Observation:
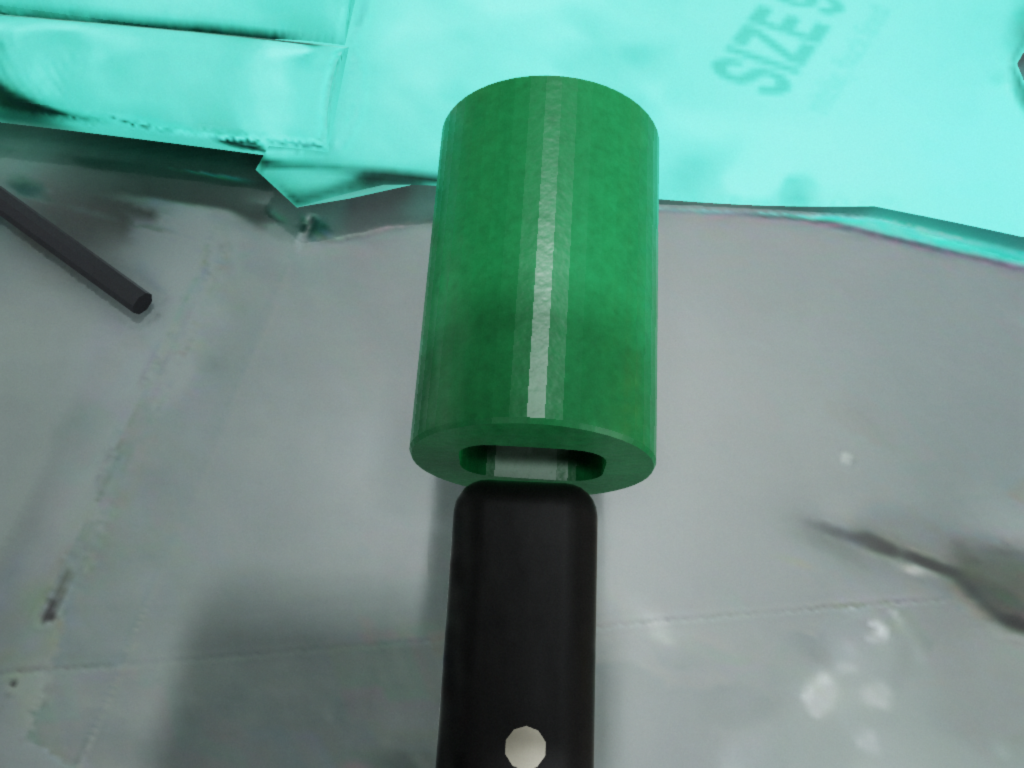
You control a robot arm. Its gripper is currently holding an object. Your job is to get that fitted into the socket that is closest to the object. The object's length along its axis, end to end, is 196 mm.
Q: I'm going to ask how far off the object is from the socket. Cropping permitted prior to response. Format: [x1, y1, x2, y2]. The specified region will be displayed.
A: [320, 380, 680, 740]
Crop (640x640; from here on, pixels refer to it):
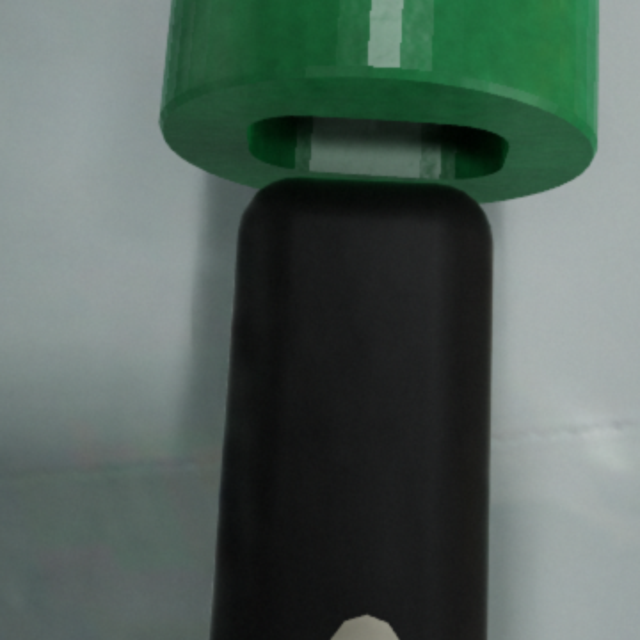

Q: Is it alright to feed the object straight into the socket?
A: Yes. It's lined up and straight, so guide it straight in.

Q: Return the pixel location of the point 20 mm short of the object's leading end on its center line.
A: (354,492)

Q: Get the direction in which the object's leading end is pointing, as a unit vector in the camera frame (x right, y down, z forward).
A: [0.05, -0.92, 0.38]

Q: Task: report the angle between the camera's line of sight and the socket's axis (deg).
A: 72.9°

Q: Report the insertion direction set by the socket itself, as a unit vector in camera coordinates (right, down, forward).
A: [0.06, -0.93, 0.37]

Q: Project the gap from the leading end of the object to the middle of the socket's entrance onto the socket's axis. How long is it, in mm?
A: 3.0 mm

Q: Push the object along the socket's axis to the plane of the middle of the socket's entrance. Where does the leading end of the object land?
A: (369,148)

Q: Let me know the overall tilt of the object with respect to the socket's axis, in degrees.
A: 1.2°
